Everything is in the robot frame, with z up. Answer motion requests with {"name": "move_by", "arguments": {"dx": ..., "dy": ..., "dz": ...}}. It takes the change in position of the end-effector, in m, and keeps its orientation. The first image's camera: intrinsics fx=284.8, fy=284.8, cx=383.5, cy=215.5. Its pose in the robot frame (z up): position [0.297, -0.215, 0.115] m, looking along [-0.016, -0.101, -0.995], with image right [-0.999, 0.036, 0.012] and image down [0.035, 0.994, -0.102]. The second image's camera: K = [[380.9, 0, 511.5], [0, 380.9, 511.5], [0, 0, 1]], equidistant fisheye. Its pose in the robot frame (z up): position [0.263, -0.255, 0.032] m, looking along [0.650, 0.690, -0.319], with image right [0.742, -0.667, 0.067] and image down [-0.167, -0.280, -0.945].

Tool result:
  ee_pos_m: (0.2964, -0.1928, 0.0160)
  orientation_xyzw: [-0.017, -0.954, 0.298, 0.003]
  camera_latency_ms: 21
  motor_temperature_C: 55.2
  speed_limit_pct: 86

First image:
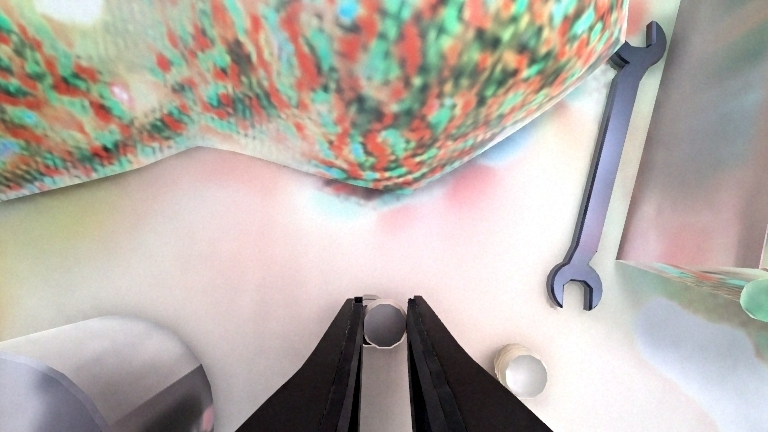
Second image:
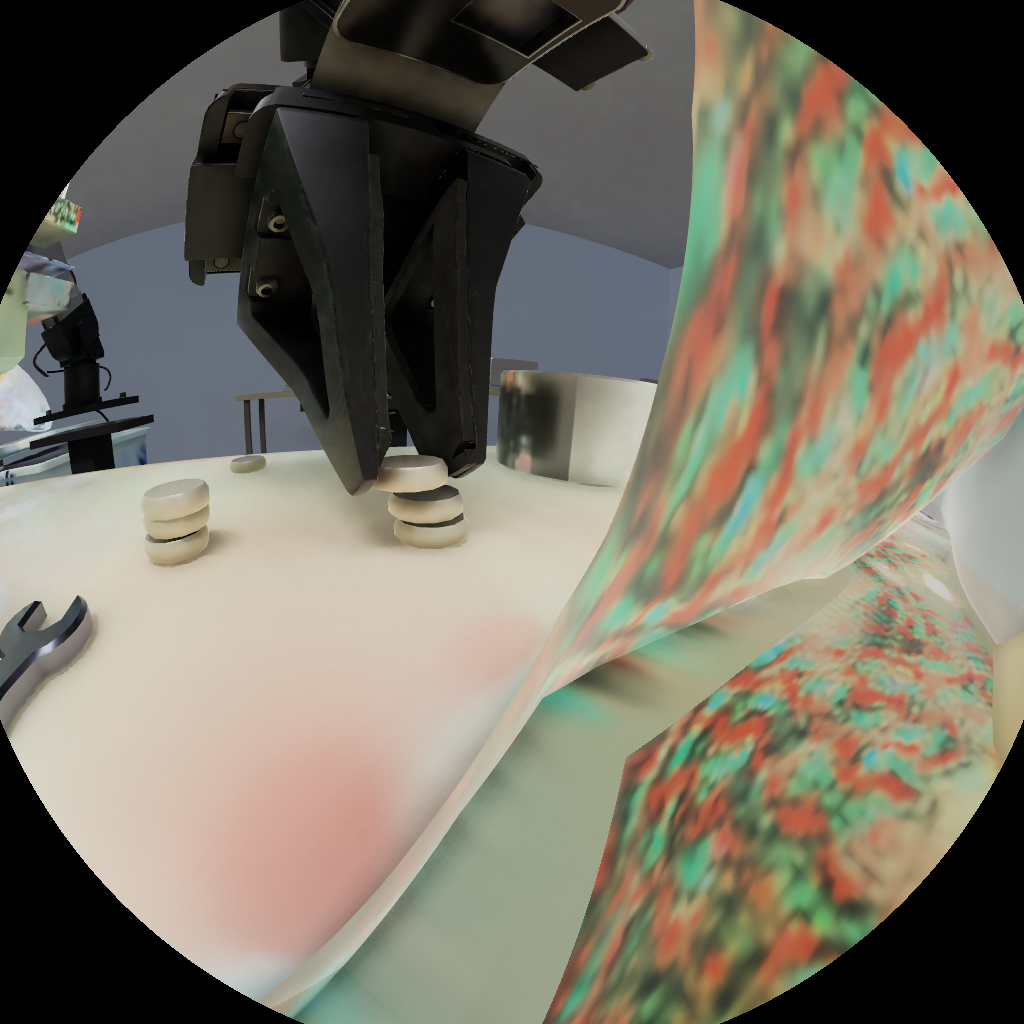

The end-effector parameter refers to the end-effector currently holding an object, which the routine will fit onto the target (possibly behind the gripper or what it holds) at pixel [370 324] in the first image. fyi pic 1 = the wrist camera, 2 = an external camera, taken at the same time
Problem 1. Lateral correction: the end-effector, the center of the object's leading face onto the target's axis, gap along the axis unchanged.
{"name": "move_by", "arguments": {"dx": 0.0051, "dy": 0.0017, "dz": 0.0000}}
